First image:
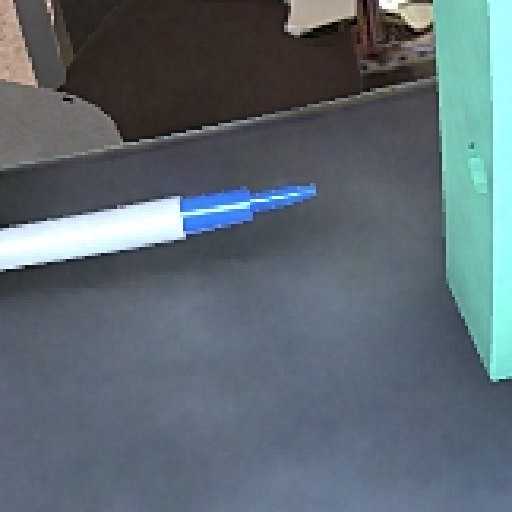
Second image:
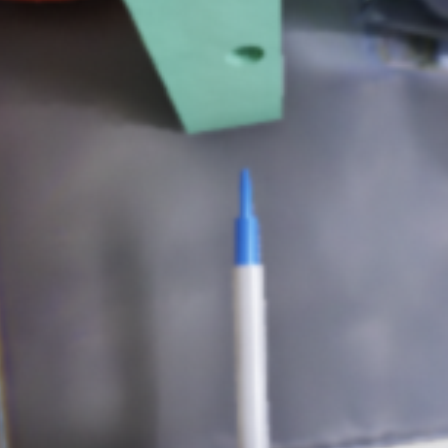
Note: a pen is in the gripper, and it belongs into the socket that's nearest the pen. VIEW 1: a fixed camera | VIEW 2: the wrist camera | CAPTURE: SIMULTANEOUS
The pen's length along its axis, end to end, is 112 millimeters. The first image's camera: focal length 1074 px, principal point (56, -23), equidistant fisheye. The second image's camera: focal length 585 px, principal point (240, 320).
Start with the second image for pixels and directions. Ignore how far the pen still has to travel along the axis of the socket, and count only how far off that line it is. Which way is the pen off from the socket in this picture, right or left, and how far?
Left, 3.0 mm
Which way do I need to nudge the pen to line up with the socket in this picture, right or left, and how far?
Right, 3.0 mm
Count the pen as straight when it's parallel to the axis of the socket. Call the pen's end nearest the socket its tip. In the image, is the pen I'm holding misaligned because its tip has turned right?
Yes
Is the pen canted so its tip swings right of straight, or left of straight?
Right
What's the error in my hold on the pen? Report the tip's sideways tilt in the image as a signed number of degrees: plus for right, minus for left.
6.3°
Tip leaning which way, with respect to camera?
Toward the camera.
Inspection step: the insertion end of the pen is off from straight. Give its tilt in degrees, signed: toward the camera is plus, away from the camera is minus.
4.2°
